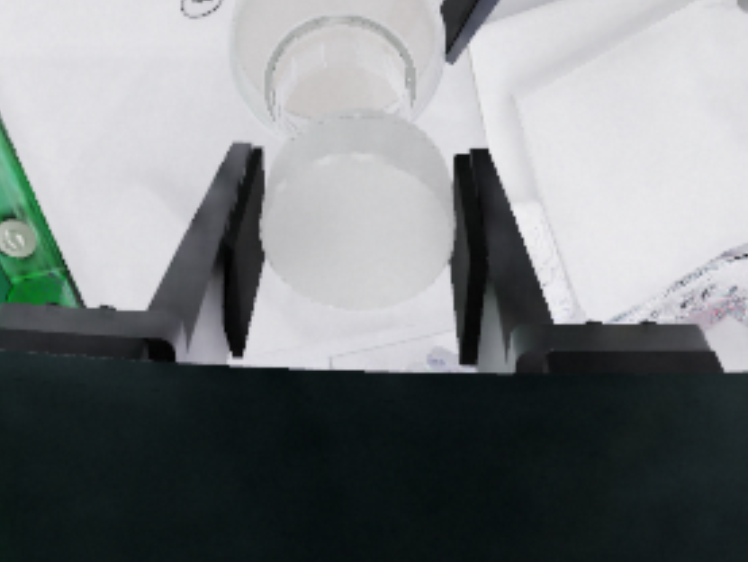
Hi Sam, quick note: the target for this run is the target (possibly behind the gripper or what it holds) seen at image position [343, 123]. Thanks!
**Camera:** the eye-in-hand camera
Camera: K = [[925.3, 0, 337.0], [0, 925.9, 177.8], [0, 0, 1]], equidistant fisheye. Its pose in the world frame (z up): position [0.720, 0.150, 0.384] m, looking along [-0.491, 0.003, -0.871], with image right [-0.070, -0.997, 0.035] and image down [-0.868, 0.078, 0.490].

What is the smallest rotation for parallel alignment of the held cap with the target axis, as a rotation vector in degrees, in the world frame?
[5, 3, 0]
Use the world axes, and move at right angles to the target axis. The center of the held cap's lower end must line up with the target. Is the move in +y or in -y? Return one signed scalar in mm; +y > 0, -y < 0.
2.1
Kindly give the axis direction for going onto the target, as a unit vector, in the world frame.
[0.00, 0.00, -1.00]
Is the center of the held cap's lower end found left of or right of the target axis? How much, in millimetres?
2.1 mm right
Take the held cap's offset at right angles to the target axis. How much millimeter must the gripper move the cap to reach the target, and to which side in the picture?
2.1 mm to the left
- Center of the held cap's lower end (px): [359, 187]
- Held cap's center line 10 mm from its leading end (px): [358, 214]
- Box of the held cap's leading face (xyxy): [269, 107, 450, 260]
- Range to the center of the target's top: 22.2 cm
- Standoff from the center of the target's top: 30.9 mm
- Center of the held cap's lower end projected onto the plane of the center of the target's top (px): [352, 123]
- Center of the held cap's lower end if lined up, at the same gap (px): [349, 187]
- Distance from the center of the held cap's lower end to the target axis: 2.1 mm
